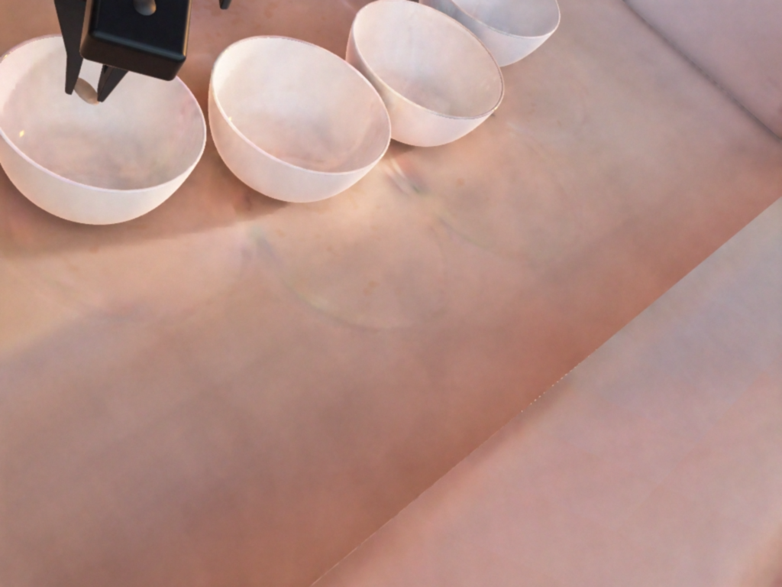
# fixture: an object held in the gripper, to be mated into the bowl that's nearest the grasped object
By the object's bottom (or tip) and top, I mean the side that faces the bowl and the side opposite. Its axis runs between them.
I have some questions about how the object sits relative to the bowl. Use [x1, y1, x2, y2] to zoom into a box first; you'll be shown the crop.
[0, 0, 350, 350]
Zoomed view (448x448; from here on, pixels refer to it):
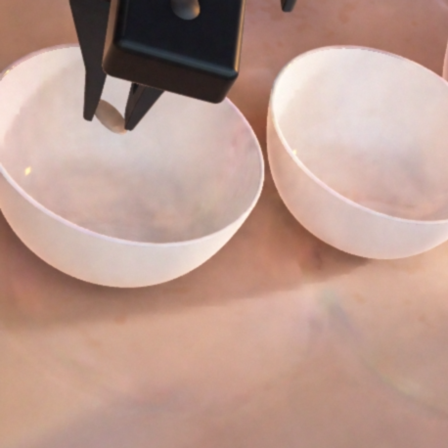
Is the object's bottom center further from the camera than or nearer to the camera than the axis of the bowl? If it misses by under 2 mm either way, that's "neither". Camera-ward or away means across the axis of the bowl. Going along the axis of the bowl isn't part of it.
further
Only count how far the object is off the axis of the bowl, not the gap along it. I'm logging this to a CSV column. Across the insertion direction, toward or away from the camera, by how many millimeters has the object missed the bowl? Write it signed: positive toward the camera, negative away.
-5.6
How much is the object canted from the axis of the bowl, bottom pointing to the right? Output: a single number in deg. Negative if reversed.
-7
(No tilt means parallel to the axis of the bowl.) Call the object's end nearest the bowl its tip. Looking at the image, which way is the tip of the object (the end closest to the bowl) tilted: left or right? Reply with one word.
left
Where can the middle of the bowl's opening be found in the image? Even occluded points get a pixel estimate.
[129, 140]
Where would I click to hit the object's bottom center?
[108, 118]
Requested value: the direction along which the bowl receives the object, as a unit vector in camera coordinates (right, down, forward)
[-0.40, 0.58, 0.71]
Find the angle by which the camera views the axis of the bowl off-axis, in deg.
47°
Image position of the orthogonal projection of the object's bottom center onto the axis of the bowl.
[131, 134]
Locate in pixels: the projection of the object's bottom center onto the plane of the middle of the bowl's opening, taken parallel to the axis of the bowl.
[106, 124]
